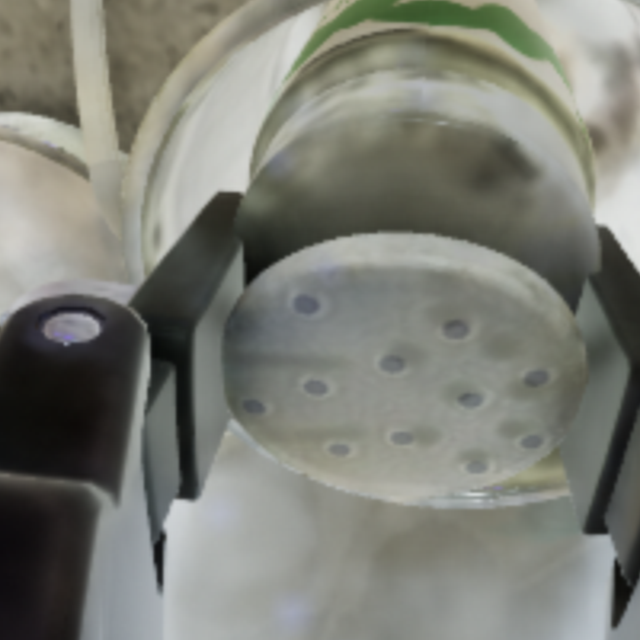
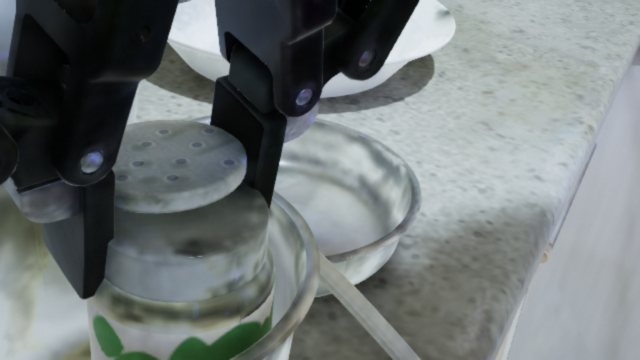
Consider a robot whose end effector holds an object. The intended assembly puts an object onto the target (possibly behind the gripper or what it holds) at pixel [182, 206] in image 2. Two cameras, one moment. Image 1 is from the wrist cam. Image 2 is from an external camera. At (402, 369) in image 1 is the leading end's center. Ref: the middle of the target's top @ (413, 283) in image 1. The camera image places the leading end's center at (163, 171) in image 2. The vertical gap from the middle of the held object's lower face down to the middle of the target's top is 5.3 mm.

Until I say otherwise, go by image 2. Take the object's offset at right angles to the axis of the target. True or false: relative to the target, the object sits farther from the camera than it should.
True
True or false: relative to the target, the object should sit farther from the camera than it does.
False
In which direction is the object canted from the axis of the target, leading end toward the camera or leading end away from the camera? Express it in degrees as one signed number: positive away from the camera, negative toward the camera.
-1
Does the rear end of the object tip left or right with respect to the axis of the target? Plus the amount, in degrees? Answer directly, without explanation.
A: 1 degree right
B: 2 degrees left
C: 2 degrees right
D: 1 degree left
B
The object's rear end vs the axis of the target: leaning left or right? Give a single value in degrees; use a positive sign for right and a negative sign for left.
-2
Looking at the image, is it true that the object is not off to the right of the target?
Yes
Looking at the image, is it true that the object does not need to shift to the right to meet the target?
No
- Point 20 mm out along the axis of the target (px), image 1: (398, 420)
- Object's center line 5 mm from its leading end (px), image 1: (400, 403)
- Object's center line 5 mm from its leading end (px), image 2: (162, 153)
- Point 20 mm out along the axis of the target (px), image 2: (182, 129)
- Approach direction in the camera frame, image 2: [-0.09, 0.86, 0.50]
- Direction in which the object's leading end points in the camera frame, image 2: [-0.05, 0.87, 0.49]
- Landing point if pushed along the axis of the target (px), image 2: (164, 190)
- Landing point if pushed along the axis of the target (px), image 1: (406, 337)
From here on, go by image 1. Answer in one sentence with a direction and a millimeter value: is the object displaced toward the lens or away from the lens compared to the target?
It is displaced 8.1 mm away from the lens.
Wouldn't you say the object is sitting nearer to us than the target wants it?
No
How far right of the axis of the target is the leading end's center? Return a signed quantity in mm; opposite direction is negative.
-0.2
